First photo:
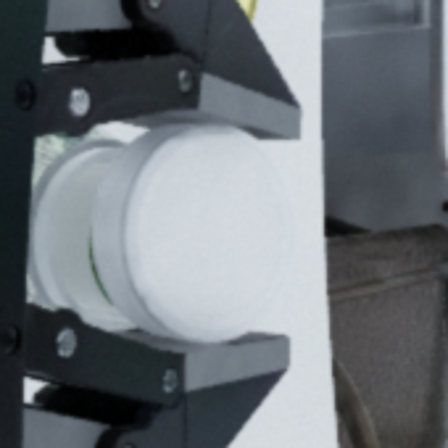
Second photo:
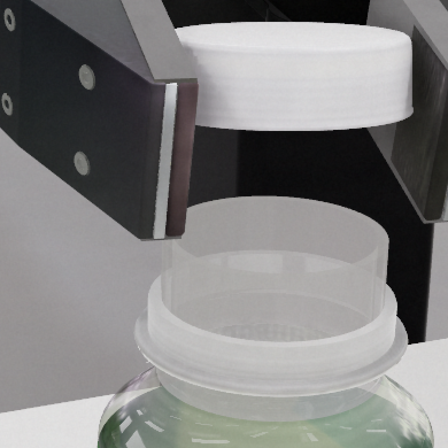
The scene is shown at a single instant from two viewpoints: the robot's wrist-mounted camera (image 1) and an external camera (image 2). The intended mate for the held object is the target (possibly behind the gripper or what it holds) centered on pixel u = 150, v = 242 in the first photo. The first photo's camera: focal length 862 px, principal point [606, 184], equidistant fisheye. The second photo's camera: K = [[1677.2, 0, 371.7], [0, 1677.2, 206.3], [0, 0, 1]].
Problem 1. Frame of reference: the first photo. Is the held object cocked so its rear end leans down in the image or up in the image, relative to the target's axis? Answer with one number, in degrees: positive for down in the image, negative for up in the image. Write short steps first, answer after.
Leading end at [182, 231]
10 mm back along its center line: [212, 233]
If it were straight, that would be at [219, 234]
The difference has a component of 0.0 px up in the image
At about 5.71 px/mm, that's 0.0 / 5.71 = 0.0 mm
Its rear end leans asin(0.0 / 10) = 0° that way
So: 0
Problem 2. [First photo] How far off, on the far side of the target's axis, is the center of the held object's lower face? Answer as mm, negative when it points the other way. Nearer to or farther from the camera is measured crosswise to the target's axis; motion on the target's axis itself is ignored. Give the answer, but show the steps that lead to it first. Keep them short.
The first photo: leading end at [182, 231], target at [150, 242]
The second photo: leading end at [285, 110], target at [276, 234]
Let g be the gap along the axis, d the offset away from the first photo's camera, and s the offset downward in the first photo
s ≈ -2.6 mm
In the first photo it looks 6.0 mm out along the axis: 0.63 g + 0.78 d + 0.01 s = 6.0
In the second photo it looks 19.1 mm out along the axis: 0.93 g - 0.34 d - 0.1 s = 19.1
Solving: g = 17.8 mm, d = -6.7 mm
So: -6.7
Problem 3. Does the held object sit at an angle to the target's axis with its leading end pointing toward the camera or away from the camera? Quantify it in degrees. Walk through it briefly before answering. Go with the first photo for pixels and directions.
Leading end at [182, 231]
10 mm back along its center line: [212, 233]
If it were straight, that would be at [219, 234]
The difference has a component of 5.9 px toward the camera
At about 4.02 px/mm, that's 5.9 / 4.02 = 1.5 mm
Its rear end leans asin(1.5 / 10) = 9° that way, so its leading end points away from the camera
So: 9° away
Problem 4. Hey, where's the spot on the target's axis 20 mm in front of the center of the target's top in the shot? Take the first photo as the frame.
[215, 248]
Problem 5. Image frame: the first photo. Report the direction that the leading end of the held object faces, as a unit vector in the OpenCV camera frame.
[-0.87, 0.00, 0.49]
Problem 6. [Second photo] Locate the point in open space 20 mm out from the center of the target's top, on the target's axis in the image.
[281, 109]
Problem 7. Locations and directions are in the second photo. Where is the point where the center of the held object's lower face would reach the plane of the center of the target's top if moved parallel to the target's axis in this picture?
[280, 218]
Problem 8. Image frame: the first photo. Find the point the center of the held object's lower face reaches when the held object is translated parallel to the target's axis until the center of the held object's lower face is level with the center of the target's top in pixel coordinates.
[126, 227]
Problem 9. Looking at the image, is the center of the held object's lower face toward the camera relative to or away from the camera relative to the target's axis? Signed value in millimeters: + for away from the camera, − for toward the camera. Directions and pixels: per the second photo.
7.1
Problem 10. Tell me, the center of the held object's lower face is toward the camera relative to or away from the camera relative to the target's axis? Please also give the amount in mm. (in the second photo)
7.1 mm away
